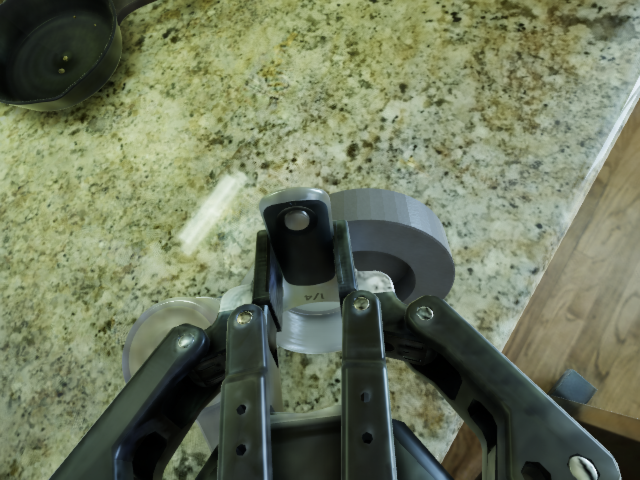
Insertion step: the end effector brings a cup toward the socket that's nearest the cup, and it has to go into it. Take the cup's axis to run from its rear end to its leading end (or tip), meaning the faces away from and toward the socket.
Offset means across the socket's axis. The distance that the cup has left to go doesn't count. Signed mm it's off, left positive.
26.8 mm
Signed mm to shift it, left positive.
-26.8 mm
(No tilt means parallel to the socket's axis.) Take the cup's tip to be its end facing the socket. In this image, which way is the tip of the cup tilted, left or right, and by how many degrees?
Left, 6 degrees
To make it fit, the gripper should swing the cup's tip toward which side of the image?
Right
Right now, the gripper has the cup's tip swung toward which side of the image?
Left
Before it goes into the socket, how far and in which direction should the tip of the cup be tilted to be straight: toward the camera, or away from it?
2° away from the camera
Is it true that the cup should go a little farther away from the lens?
Yes
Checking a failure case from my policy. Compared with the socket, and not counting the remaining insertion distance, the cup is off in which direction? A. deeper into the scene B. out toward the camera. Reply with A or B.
B
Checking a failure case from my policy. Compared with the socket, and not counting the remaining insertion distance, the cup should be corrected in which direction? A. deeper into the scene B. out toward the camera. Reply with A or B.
A
